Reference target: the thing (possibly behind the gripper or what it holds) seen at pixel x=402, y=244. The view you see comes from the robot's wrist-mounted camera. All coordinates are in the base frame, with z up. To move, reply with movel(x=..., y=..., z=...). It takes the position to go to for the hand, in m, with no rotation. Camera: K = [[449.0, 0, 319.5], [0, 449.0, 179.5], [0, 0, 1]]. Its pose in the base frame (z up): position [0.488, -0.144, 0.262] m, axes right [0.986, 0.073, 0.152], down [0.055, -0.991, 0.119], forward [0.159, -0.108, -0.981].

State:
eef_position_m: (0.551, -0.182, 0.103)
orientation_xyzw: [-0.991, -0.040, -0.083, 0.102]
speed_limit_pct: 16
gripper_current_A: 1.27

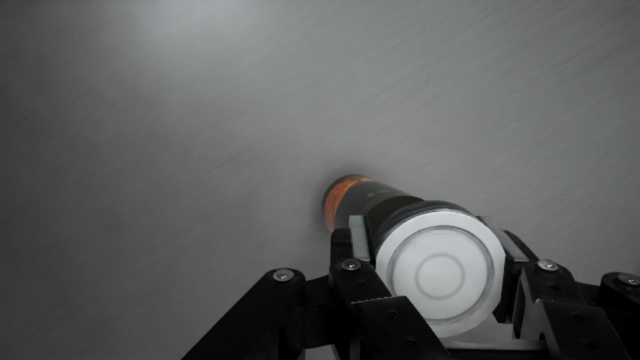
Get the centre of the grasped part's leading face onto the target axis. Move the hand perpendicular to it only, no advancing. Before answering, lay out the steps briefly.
Now at (0.551, -0.182, 0.103)
Move by (0.004, -0.004, 0.000)
x: 0.551 + 0.004 = 0.555
y: -0.182 - 0.004 = -0.186
z: 0.103 + 0.000 = 0.103
So: movel(x=0.555, y=-0.186, z=0.103)

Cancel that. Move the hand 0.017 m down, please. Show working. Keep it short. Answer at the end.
Now at (0.551, -0.182, 0.103)
Move by (0.000, 0.000, -0.017)
x: 0.551 + 0.000 = 0.551
y: -0.182 + 0.000 = -0.182
z: 0.103 - 0.017 = 0.086
So: movel(x=0.551, y=-0.182, z=0.086)
